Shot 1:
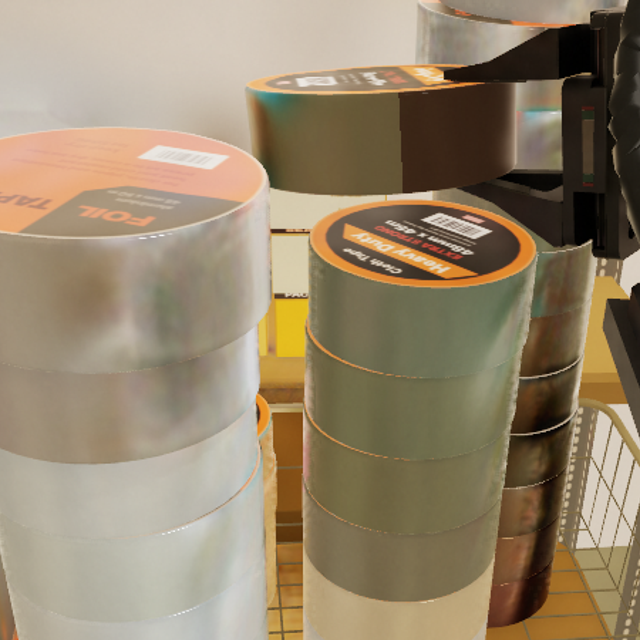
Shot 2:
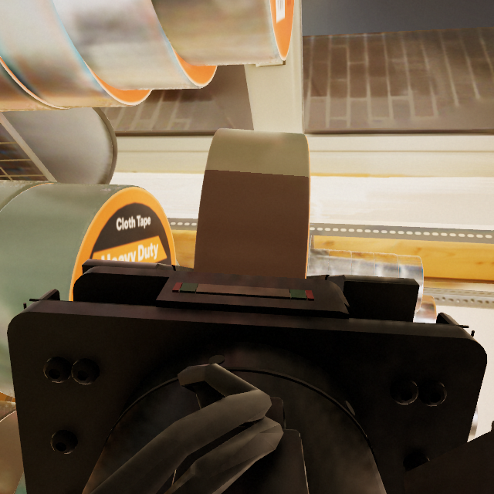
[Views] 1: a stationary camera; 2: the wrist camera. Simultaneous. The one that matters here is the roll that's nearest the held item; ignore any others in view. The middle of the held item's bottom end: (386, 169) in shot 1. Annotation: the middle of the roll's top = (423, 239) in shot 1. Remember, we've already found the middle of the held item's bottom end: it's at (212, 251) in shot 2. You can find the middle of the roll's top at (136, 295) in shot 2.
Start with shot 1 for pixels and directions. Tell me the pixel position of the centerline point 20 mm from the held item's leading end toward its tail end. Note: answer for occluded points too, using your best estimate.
(383, 129)
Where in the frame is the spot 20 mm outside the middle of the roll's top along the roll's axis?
(425, 204)
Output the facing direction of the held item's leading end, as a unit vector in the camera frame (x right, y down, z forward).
[0.03, 0.92, 0.40]
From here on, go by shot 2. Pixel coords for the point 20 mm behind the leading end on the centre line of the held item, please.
(248, 254)
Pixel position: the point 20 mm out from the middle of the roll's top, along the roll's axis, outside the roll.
(169, 298)
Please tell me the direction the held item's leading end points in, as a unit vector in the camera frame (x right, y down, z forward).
[-1.00, -0.07, 0.03]
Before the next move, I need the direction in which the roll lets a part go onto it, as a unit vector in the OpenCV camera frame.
[-0.98, -0.05, 0.20]
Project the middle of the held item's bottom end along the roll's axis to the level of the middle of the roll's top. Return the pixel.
(140, 247)
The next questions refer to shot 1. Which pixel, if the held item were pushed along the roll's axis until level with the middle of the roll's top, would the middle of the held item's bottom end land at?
(383, 249)
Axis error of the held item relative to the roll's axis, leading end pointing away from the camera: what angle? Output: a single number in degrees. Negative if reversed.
-8
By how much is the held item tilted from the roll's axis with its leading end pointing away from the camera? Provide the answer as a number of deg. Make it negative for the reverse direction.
-8
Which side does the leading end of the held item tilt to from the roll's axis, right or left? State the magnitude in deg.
6 deg right
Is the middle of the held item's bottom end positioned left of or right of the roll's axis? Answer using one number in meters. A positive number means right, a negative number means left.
-0.021
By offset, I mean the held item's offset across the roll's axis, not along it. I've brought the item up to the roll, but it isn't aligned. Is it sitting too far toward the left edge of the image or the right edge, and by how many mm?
The left edge, 21 mm
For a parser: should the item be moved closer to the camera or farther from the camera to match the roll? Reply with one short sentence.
It should be moved farther from the camera.
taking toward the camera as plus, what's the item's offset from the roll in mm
+17 mm
